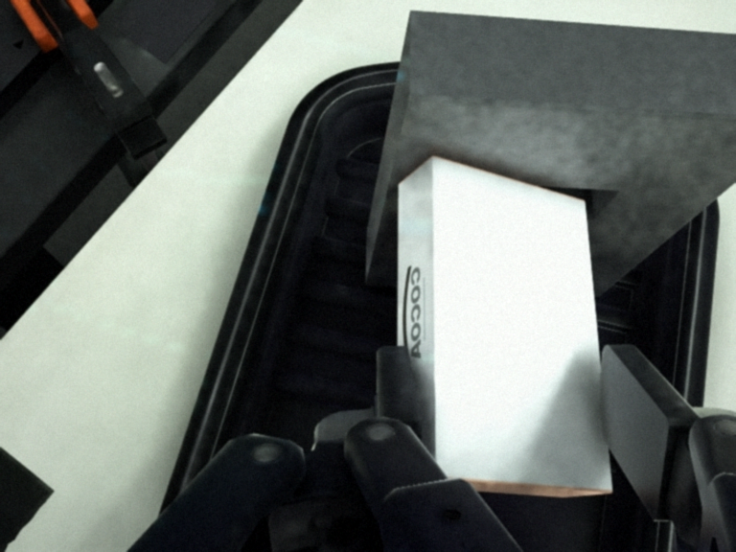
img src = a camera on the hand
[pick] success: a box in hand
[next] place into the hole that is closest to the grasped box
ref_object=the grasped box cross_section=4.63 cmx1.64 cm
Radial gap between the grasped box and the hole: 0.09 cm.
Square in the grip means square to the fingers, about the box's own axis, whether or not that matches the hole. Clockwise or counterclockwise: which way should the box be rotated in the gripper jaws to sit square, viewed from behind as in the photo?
Counterclockwise

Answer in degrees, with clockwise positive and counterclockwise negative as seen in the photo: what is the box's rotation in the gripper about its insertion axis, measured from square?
+28°

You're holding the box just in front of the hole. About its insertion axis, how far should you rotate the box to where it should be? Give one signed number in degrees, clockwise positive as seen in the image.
-23°

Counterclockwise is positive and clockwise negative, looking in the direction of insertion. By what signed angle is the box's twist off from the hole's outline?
-23°

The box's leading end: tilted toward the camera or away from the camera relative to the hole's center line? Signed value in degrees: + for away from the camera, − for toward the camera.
1

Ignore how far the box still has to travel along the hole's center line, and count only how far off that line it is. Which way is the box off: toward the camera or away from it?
Toward the camera, 9.3 mm.

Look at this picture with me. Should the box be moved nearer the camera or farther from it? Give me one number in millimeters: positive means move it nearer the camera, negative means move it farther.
-9.3 mm

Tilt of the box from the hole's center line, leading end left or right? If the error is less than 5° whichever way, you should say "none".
none
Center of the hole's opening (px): [518, 201]
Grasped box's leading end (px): [493, 191]
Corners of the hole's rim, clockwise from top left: [433, 180], [620, 190], [594, 220], [422, 210]
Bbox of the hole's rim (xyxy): [422, 180, 620, 220]
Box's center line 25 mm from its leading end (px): [497, 284]
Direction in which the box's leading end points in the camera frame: [0.02, -0.93, 0.36]
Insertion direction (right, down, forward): [0.02, -0.94, 0.34]
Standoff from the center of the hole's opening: 1.5 mm
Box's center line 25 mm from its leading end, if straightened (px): [496, 285]
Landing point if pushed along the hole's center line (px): [492, 186]
